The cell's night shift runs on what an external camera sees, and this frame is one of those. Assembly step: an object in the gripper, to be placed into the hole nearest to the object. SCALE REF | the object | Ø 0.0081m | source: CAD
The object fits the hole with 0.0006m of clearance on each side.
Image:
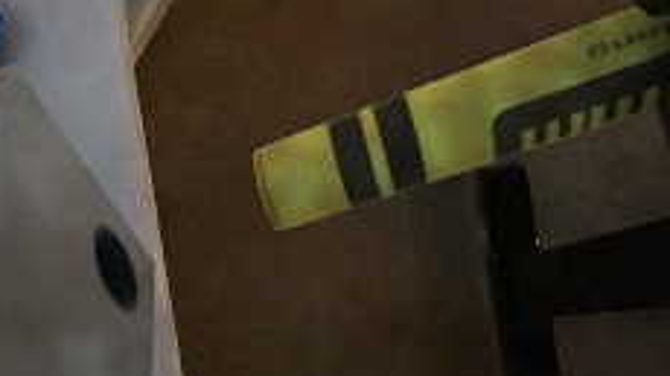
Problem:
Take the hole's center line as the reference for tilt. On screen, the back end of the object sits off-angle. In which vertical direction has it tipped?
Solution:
Down

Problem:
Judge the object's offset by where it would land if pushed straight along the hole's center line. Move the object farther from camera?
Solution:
Yes

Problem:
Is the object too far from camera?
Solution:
No

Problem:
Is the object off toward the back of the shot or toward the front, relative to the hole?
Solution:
Toward the front

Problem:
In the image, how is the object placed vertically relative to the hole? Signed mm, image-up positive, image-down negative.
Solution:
+2.1 mm

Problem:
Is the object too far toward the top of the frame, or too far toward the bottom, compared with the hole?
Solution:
Too far toward the top

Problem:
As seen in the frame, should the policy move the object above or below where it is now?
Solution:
Below
